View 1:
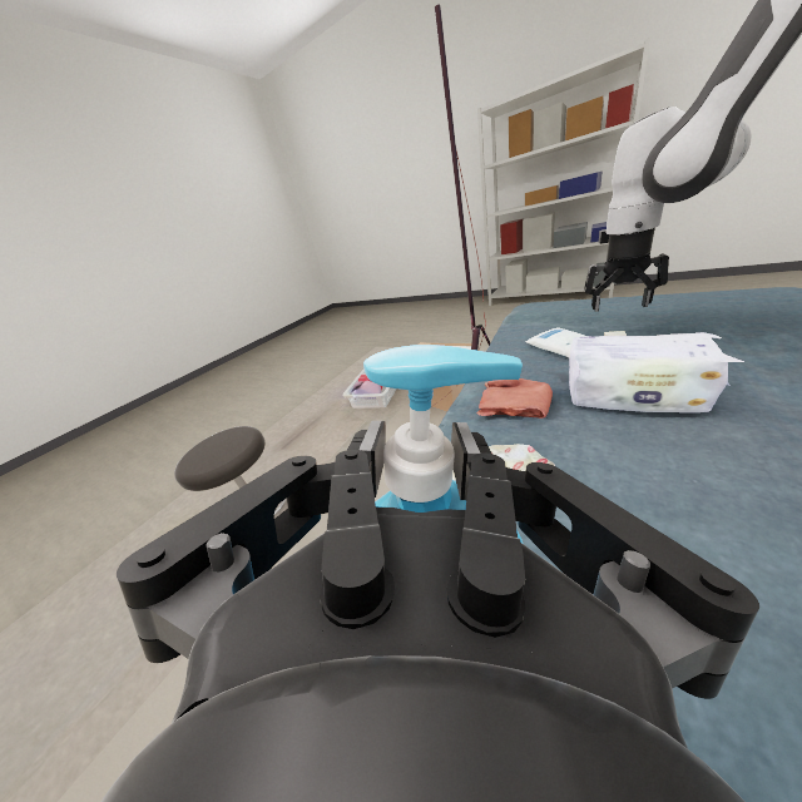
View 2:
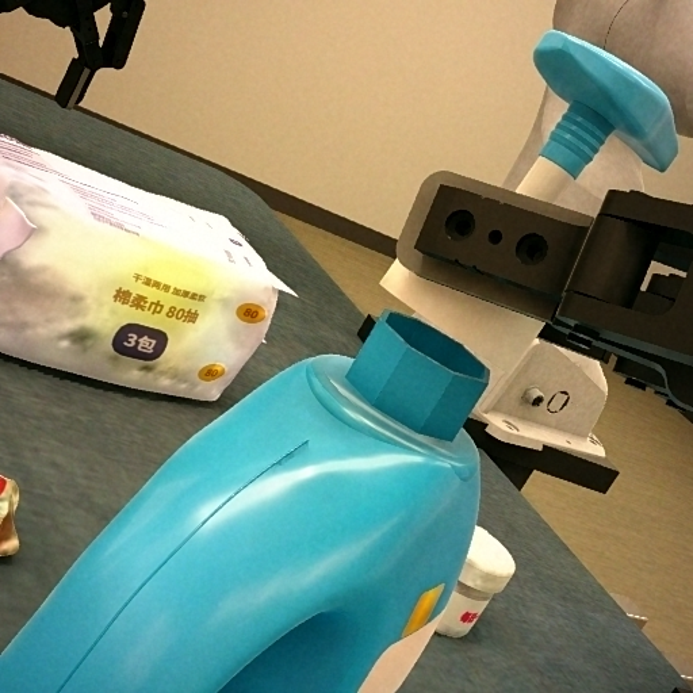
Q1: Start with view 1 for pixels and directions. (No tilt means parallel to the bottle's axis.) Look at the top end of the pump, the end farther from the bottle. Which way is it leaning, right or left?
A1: Right
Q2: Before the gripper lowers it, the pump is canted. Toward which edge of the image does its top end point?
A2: Right
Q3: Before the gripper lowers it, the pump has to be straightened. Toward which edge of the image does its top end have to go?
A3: Left
